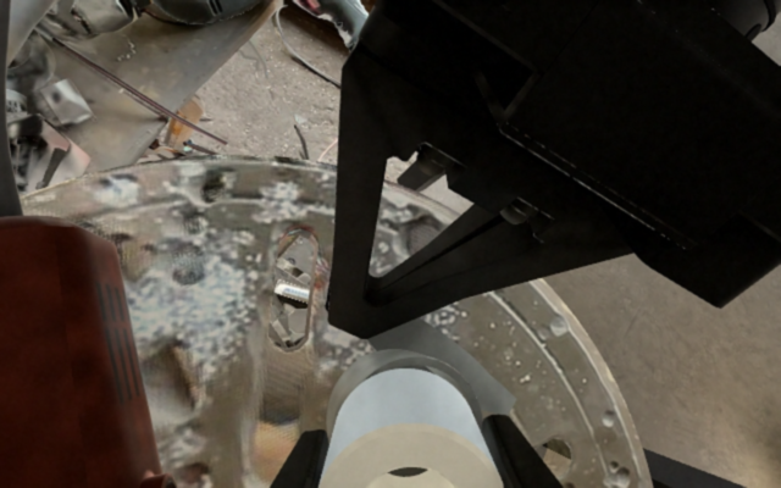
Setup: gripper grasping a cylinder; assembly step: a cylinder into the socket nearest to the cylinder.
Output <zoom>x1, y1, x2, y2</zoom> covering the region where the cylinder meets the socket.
<zoom>210, 158, 540, 488</zoom>
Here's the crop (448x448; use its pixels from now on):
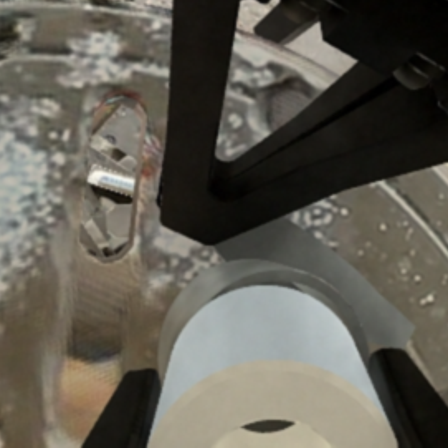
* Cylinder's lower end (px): (264, 377)
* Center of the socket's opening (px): (277, 375)
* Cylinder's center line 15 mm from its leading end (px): (268, 422)
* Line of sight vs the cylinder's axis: 26°
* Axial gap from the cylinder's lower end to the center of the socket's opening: 6 mm
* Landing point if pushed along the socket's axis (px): (255, 368)
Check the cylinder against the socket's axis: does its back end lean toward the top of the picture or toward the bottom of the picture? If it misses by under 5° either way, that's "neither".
Down
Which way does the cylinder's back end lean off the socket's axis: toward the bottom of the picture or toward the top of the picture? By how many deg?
Down, 11°
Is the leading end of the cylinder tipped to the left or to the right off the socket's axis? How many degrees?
Right, 15°
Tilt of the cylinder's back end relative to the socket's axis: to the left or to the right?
Left
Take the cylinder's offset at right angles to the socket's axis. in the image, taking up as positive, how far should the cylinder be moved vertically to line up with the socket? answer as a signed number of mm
-2 mm
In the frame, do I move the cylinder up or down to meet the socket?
down
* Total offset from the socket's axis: 5 mm
